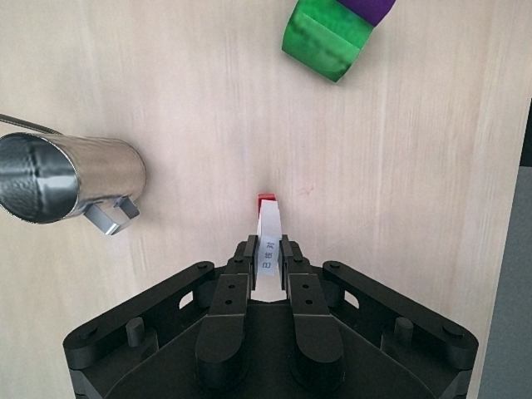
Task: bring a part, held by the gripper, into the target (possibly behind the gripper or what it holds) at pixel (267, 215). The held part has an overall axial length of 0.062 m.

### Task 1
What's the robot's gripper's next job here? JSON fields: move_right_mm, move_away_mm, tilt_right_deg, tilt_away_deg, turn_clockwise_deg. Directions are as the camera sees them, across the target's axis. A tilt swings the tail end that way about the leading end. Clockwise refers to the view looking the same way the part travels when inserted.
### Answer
{"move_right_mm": 0.3, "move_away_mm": 0.4, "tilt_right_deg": 1, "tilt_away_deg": -11, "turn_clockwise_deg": -9}
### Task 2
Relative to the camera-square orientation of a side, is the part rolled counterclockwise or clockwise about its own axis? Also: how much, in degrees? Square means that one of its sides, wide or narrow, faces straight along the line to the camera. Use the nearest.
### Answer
clockwise, 10°
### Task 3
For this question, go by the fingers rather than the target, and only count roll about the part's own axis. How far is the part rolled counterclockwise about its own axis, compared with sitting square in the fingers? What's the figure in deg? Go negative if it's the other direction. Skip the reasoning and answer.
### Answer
-8
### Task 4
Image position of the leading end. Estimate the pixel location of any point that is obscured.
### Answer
(267, 216)
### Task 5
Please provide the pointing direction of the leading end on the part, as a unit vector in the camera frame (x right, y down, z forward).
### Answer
[-0.01, -0.38, 0.92]
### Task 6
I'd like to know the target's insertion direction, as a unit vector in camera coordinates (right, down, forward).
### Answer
[-0.01, -0.20, 0.98]
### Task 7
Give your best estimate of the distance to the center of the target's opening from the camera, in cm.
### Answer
21.0 cm
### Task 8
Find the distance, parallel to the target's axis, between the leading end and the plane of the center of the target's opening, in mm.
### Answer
Unclear from this far: probably 0 to 12 mm. A closer look would help.
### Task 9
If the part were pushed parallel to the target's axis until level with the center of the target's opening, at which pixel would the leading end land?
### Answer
(266, 215)
